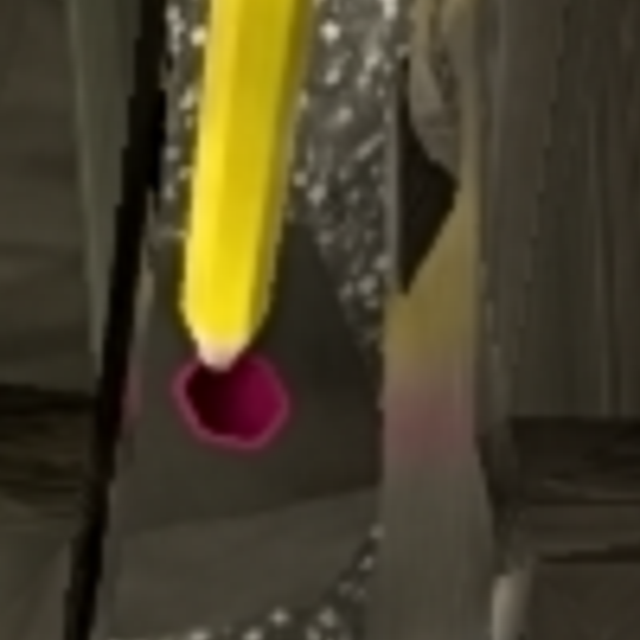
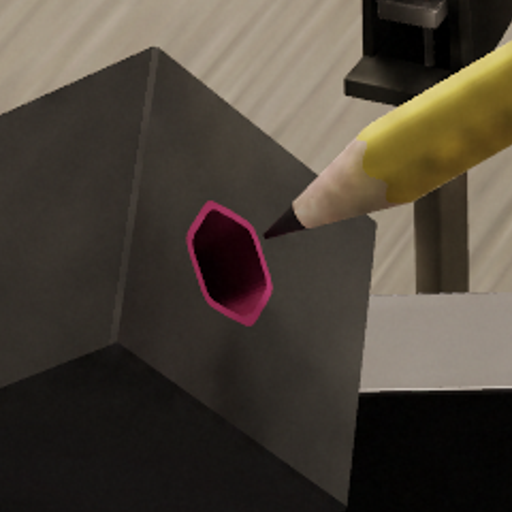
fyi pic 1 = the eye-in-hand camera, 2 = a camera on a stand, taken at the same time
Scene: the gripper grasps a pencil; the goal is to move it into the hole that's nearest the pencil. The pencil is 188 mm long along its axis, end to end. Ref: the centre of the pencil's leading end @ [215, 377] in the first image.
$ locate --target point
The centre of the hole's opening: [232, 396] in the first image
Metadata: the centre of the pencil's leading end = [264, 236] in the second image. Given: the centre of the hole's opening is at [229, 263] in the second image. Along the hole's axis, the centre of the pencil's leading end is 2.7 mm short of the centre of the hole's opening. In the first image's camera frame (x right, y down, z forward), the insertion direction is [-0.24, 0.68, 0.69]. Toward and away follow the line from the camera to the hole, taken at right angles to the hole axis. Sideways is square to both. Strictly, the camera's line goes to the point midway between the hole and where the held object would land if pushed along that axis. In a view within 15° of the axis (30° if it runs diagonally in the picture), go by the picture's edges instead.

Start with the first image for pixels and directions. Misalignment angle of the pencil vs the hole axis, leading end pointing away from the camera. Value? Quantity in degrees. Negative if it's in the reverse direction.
8

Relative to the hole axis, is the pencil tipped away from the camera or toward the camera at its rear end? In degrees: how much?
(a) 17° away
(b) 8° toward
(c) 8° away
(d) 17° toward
b

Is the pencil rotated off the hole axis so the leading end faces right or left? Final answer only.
Right

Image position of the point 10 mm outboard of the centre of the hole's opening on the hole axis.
[265, 342]

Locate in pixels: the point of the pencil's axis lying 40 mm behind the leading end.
[248, 122]

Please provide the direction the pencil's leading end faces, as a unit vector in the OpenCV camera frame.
[-0.02, 0.68, 0.73]

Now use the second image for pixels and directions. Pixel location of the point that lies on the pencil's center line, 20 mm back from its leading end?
[461, 122]

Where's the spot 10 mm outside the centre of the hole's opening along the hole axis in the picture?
[323, 226]

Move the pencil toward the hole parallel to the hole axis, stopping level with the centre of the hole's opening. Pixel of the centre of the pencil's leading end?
[239, 246]

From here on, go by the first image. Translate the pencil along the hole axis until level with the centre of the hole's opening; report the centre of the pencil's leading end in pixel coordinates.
[207, 391]

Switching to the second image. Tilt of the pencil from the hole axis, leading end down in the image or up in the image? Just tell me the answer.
Down

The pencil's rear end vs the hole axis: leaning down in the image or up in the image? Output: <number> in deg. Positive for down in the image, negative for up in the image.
-8
